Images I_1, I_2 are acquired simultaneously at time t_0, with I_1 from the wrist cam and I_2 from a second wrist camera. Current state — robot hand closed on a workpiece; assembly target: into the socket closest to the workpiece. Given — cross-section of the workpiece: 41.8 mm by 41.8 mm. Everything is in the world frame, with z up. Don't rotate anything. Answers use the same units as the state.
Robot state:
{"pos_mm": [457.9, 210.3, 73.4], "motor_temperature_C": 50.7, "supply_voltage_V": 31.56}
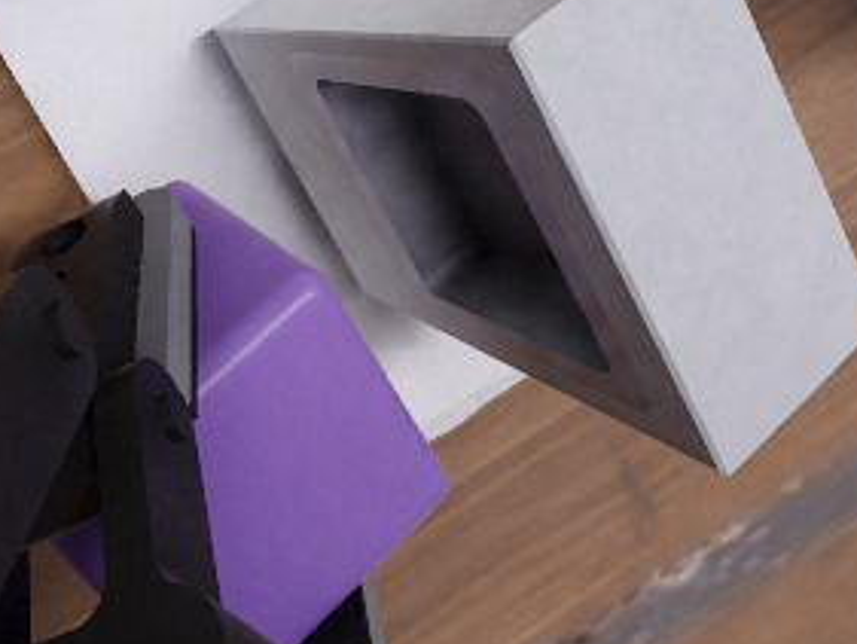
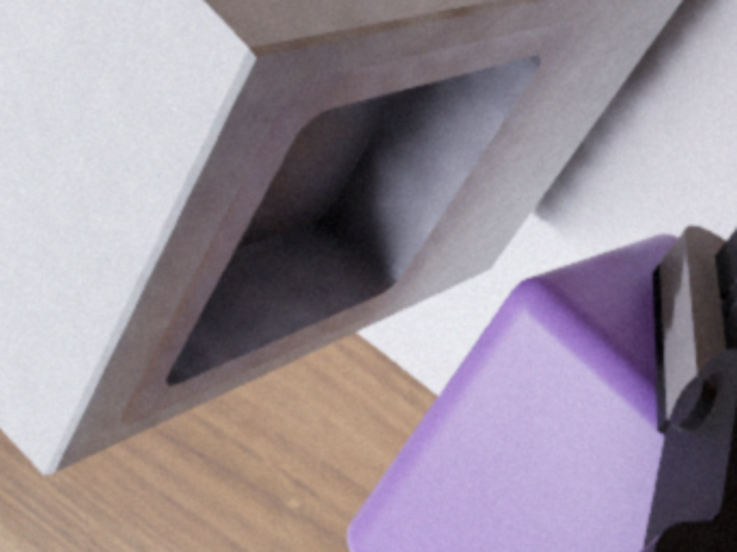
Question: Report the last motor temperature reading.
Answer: 50.7 C
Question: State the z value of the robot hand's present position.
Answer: 73.4 mm
